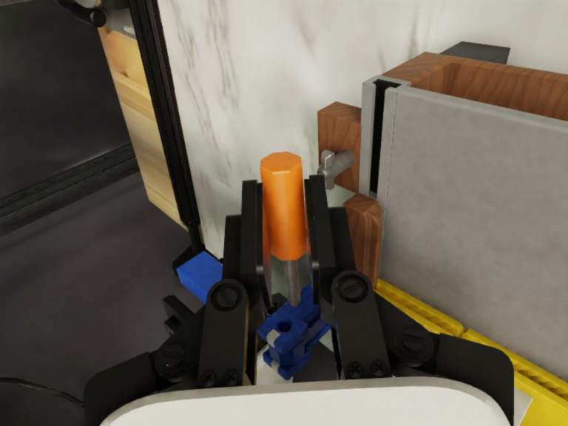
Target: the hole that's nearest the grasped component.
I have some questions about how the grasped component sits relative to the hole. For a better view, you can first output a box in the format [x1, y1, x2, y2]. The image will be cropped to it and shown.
[240, 250, 350, 360]
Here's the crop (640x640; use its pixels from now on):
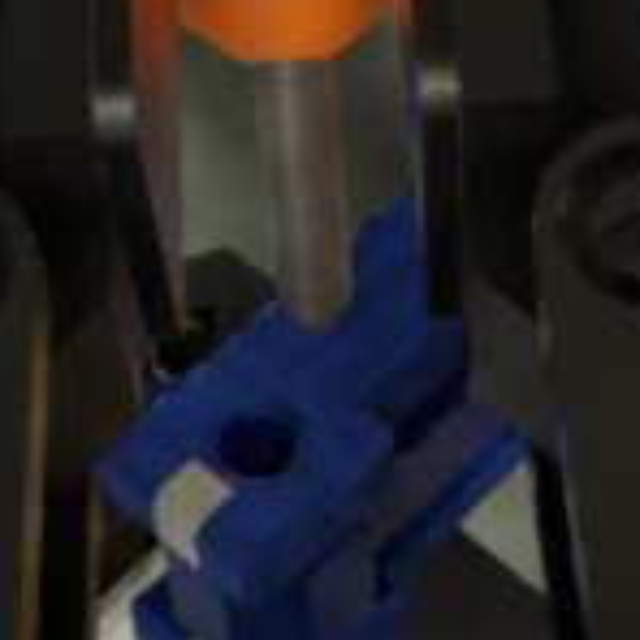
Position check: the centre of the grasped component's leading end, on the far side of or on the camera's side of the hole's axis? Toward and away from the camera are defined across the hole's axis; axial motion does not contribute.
camera's side
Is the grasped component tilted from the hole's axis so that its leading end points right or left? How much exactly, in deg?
1° right
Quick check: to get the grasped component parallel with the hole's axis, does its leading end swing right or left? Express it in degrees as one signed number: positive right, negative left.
-1
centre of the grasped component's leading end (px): [317, 320]
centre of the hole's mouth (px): [254, 438]
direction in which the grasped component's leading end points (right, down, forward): [0.08, 0.80, 0.60]
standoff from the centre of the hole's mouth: 16.5 mm
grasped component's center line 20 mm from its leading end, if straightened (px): [303, 149]
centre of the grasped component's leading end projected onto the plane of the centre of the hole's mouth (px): [327, 446]
